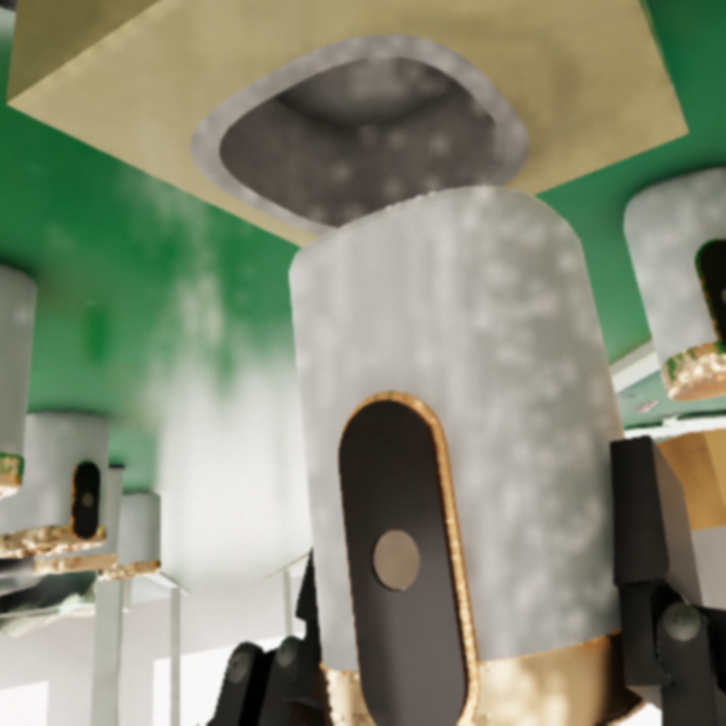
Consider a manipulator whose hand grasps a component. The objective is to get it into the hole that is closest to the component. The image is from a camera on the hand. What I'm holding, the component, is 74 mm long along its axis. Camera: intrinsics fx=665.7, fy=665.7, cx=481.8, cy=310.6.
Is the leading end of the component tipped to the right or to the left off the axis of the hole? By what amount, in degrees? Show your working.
Leading end at [440, 253]
50 mm back along its center line: [484, 531]
If it were straight, that would be at [483, 531]
The difference has a component of 2.3 px to the right
At about 6.15 px/mm, that's 2.3 / 6.15 = 0.4 mm
Its tail end leans asin(0.4 / 50) = 0° that way
Answer: 0 degrees

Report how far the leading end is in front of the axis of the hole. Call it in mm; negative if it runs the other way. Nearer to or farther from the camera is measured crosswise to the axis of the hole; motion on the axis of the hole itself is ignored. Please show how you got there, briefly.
Leading end at [440, 253], hole at [371, 158]
Gap along the axis ≈ 22.1 mm
Pushed straight in, it lands at [425, 154]
Its miss has a component of 1.4 px away from the viewer
Scale that way ≈ 2.95 px/mm
Offset = 1.4 / 2.95 = 0.5 mm
Answer: -0.5

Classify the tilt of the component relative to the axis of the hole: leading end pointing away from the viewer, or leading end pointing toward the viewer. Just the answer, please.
toward

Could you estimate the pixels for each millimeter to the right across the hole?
5.1

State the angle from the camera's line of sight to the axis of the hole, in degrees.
56 degrees

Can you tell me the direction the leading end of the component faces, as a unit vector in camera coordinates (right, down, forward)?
[-0.16, -0.94, 0.29]
